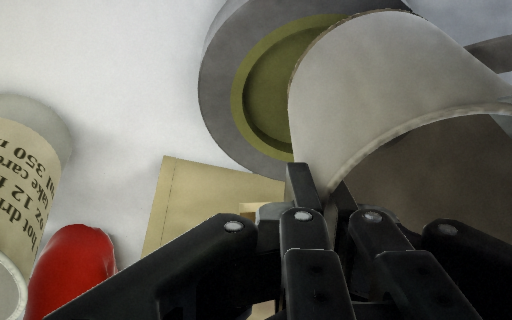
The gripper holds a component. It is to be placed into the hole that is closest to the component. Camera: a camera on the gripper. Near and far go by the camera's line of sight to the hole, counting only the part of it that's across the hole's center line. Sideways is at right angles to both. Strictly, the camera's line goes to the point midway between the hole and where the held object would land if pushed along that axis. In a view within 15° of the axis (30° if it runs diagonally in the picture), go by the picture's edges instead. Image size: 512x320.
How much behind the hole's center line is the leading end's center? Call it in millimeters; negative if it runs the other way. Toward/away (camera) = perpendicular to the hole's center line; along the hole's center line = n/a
-11

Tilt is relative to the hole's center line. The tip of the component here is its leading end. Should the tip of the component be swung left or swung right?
It should be swung right.

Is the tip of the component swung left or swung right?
It's swung left.

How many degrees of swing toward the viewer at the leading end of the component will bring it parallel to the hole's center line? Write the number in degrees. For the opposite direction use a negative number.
4

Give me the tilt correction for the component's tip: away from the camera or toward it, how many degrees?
Toward the camera, 4°

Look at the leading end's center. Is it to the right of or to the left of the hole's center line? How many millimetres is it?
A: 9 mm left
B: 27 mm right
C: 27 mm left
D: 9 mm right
B

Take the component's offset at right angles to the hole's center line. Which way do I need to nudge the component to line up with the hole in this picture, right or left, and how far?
Left, 27 mm
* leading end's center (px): (367, 89)
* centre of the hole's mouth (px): (315, 96)
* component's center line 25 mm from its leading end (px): (380, 112)
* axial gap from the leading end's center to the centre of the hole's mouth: 27 mm
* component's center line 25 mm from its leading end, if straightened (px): (378, 117)
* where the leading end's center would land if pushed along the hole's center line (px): (357, 63)
